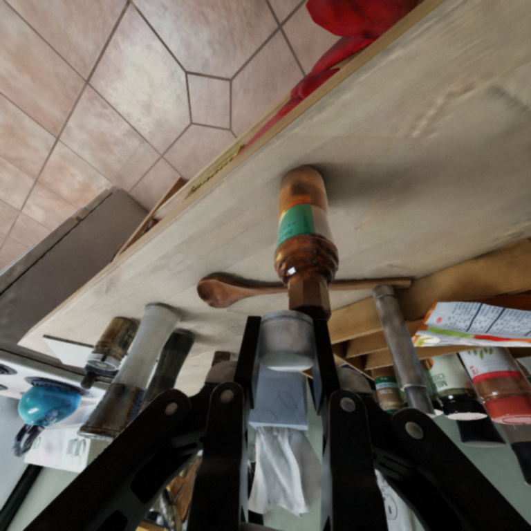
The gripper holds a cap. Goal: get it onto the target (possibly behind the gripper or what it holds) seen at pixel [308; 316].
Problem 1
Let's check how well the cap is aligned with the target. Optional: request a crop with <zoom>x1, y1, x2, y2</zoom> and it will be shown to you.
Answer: <zoom>230, 270, 370, 410</zoom>
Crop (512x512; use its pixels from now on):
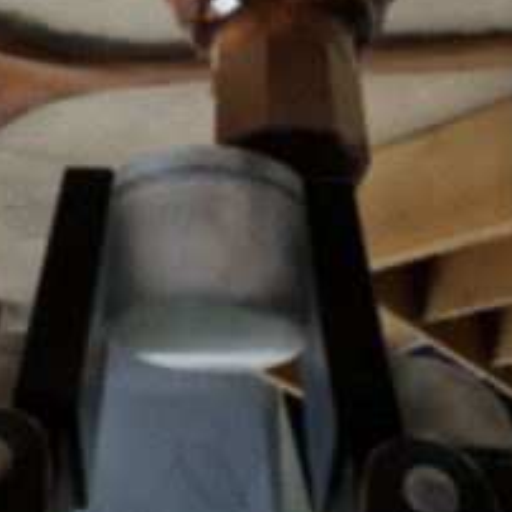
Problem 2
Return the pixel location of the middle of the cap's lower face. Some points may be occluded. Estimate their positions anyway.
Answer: (207, 198)
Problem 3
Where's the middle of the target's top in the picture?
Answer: (286, 170)
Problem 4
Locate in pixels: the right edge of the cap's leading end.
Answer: (310, 200)
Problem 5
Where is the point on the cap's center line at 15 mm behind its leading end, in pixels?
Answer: (205, 299)
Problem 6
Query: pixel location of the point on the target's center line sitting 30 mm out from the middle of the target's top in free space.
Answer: (296, 382)
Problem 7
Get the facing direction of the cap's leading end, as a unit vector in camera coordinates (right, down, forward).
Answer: [0.08, -0.73, 0.68]
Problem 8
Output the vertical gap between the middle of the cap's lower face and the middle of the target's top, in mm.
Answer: 5
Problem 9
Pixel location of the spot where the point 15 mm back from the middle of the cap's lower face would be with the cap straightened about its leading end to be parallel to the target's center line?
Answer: (204, 298)
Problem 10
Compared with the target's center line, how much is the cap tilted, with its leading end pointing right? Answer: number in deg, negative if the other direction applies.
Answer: -0.3
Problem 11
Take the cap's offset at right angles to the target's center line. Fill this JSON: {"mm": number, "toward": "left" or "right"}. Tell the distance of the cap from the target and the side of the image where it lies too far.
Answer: {"mm": 12, "toward": "left"}
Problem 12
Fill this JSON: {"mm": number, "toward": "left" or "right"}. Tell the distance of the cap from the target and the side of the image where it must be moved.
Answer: {"mm": 12, "toward": "right"}
